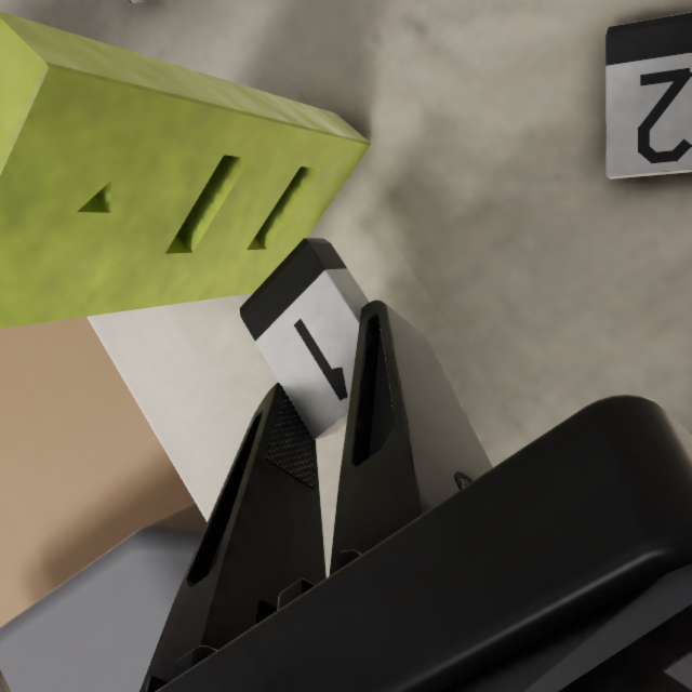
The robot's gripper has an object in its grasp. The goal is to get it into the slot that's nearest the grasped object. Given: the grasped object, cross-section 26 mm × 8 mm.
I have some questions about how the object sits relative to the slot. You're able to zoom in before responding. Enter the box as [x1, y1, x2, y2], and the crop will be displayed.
[40, 60, 410, 430]
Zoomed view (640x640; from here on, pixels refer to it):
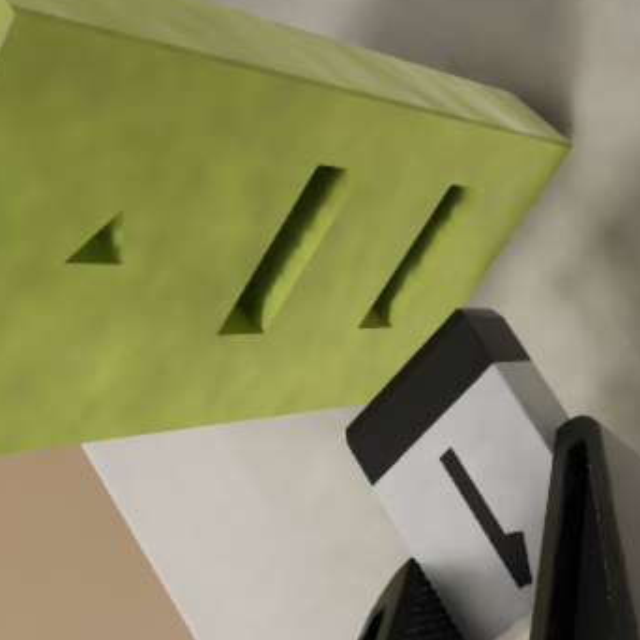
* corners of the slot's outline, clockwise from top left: (318, 164), (363, 171), (263, 333), (216, 335)
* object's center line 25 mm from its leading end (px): (515, 530)
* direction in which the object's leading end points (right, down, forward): [-0.52, -0.82, 0.26]
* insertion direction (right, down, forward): [-0.70, -0.68, 0.24]
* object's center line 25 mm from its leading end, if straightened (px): (552, 501)
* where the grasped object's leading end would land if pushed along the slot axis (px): (284, 243)

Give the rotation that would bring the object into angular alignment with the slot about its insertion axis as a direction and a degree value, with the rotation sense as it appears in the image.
clockwise 6 deg

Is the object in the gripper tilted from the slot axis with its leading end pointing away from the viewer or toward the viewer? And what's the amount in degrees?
away, 2°

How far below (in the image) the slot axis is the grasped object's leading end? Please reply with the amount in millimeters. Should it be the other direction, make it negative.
-1

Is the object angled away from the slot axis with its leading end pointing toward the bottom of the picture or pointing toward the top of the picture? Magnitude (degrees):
up, 13°

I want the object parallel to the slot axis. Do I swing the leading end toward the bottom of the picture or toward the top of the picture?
down

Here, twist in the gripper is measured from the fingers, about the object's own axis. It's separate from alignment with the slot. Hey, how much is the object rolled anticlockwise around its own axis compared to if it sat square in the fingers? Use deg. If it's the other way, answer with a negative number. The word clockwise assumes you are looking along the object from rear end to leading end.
7

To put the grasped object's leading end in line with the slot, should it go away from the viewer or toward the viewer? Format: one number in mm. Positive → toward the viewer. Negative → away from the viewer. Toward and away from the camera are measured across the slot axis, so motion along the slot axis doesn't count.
-3

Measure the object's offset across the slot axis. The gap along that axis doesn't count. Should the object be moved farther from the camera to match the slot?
Yes
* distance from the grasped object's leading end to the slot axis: 3 mm
